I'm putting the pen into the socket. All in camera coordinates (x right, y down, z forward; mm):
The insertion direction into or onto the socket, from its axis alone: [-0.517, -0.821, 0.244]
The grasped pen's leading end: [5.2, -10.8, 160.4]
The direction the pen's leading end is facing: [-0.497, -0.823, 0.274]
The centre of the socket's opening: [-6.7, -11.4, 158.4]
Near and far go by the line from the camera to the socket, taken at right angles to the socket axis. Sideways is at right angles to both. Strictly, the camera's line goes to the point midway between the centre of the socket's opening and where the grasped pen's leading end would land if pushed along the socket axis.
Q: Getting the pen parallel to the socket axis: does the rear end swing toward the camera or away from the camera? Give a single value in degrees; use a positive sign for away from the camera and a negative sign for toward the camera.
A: 2

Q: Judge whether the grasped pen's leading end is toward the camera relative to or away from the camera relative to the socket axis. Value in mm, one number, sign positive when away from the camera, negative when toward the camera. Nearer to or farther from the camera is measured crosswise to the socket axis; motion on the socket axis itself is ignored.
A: 3.9

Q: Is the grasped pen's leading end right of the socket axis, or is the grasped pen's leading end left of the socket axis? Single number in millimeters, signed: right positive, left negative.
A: 9.7

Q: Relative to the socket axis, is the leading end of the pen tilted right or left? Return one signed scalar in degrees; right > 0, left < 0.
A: 1
